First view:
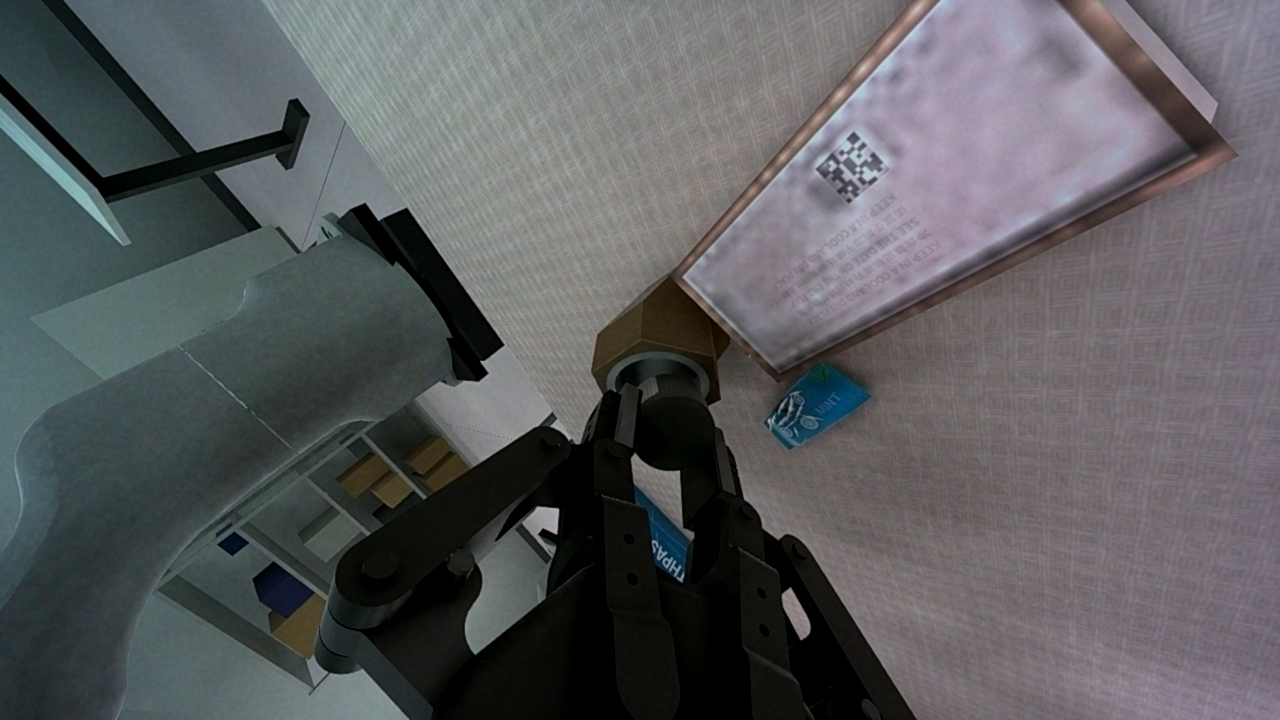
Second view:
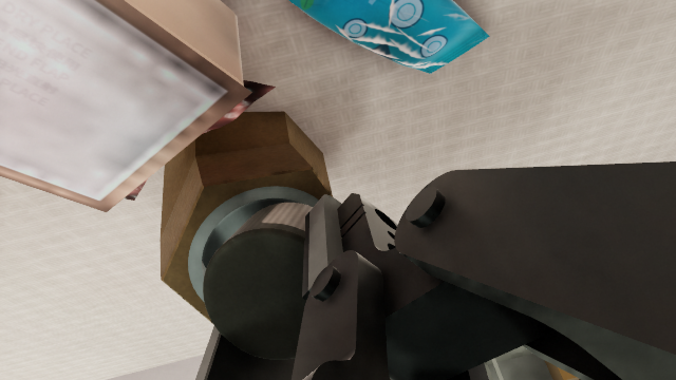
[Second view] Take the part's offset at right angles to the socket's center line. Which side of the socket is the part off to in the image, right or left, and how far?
Right, 5.7 mm
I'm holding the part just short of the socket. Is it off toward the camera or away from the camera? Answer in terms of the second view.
It's off toward the camera.
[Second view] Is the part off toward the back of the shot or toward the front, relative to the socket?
Toward the front
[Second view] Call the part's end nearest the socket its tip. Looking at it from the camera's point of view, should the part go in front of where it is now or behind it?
behind
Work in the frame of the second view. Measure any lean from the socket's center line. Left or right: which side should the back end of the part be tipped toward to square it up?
Right
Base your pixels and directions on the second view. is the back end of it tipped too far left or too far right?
left
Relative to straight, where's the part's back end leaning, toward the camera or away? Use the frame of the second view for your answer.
It's leaning toward the camera.
